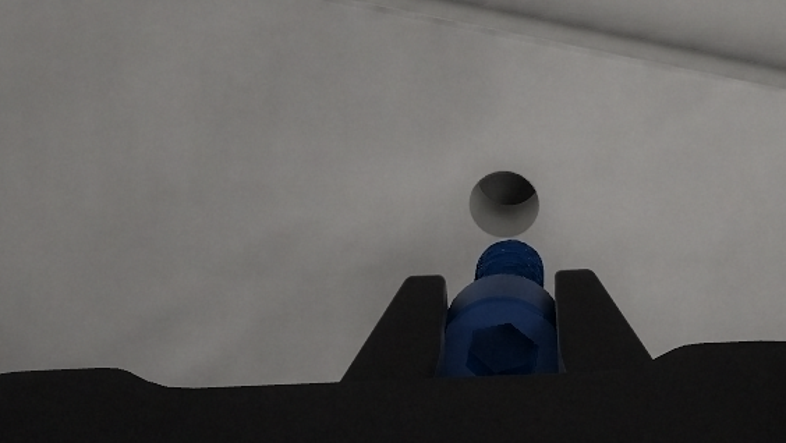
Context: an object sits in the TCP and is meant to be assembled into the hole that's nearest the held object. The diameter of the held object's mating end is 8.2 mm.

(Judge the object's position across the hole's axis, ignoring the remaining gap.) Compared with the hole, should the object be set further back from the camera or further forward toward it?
Further forward

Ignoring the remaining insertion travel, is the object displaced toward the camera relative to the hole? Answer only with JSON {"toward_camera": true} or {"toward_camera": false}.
{"toward_camera": false}

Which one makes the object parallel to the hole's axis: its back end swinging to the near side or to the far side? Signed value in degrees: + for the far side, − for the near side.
+2

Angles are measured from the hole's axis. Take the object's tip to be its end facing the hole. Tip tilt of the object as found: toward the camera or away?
As found, the tip is tilted 2° away from the camera.

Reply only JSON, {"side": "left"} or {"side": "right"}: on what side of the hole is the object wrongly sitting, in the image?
{"side": "right"}
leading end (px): (510, 270)
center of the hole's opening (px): (504, 204)
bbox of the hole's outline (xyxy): [469, 172, 538, 237]
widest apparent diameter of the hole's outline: 69 px
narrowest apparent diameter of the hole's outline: 64 px
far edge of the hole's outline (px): (499, 237)
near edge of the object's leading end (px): (514, 237)
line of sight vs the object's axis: 18°
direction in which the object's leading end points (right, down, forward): [0.00, -0.24, 0.97]
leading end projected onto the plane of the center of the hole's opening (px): (516, 223)
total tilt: 2°
